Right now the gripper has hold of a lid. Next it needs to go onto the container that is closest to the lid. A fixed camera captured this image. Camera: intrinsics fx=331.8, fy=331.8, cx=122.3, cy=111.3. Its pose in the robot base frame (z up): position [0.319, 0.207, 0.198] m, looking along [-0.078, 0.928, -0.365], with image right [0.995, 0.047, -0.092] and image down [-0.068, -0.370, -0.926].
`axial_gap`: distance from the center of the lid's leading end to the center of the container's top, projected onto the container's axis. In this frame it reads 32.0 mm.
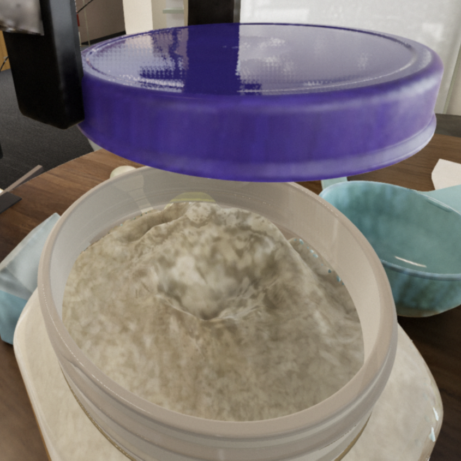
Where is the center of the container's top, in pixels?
(197, 236)

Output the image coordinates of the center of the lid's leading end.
(227, 94)

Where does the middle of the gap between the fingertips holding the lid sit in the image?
(155, 106)

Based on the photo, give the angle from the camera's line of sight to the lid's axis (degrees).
71°

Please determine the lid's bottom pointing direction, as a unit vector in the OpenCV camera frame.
[0.08, 0.92, 0.37]

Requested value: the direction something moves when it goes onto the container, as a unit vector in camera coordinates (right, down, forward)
[0.09, 0.93, 0.36]

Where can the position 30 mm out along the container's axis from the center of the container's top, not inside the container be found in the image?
(195, 139)

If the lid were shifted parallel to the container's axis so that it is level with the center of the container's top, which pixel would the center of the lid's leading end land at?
(225, 182)

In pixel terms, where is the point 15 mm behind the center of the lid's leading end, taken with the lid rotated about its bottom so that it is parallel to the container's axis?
(228, 46)

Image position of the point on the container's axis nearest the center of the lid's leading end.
(195, 132)

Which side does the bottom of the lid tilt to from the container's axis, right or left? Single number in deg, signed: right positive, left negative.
-1

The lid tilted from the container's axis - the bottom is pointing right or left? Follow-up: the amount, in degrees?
left, 1°

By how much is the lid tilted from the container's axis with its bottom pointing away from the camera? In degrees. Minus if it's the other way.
0

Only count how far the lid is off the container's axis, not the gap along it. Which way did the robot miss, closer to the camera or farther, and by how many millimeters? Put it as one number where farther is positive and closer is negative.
+27.1 mm

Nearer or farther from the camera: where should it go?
nearer

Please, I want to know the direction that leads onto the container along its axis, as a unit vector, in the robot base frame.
[0.00, 0.00, -1.00]

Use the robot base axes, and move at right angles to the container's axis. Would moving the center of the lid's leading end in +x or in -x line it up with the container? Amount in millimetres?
-x, 13.4 mm

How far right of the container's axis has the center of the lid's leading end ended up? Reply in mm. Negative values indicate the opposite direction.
8.1

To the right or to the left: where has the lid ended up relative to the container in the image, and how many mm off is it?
To the right, 8.1 mm

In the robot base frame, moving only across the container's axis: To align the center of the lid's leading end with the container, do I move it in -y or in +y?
-y

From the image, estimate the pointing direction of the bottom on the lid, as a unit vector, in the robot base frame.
[-0.01, 0.01, -1.00]
